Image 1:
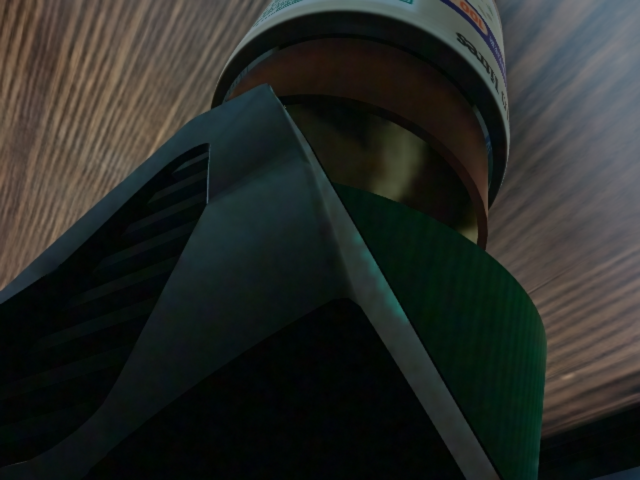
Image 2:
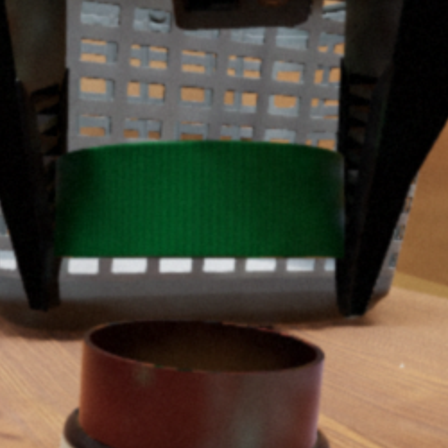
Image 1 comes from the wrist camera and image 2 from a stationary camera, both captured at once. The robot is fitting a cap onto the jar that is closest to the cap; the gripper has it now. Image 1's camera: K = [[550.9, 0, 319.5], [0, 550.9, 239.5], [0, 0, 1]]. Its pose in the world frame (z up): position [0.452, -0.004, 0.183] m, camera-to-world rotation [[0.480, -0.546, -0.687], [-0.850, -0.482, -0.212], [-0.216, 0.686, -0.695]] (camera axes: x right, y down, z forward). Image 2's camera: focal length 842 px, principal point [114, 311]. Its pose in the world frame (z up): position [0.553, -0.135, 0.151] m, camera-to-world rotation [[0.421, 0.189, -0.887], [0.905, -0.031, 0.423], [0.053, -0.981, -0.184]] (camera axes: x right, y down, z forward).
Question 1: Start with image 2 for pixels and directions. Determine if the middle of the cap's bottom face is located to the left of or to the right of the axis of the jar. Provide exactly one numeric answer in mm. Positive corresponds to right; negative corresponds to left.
-2.7

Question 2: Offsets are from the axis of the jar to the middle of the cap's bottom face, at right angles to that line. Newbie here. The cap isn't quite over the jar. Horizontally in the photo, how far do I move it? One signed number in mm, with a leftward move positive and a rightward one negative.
-2.7 mm

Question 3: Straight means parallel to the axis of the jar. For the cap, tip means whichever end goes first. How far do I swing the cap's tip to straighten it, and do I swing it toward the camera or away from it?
7°, away from the camera

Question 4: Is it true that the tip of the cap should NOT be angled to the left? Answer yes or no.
no

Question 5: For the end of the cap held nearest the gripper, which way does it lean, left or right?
left

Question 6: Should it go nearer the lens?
No

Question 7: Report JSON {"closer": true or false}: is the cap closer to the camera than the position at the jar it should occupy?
{"closer": true}
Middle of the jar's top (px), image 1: [329, 231]
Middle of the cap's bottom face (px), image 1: [328, 323]
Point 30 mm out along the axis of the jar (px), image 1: [290, 360]
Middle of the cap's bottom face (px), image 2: [196, 257]
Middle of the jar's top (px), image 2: [201, 342]
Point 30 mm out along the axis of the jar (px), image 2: [210, 220]
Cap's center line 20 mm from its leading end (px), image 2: [197, 173]
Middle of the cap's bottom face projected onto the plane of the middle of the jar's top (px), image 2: [190, 345]
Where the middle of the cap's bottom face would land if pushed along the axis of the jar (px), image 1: [351, 237]

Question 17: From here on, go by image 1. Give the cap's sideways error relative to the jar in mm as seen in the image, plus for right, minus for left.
+4.3 mm
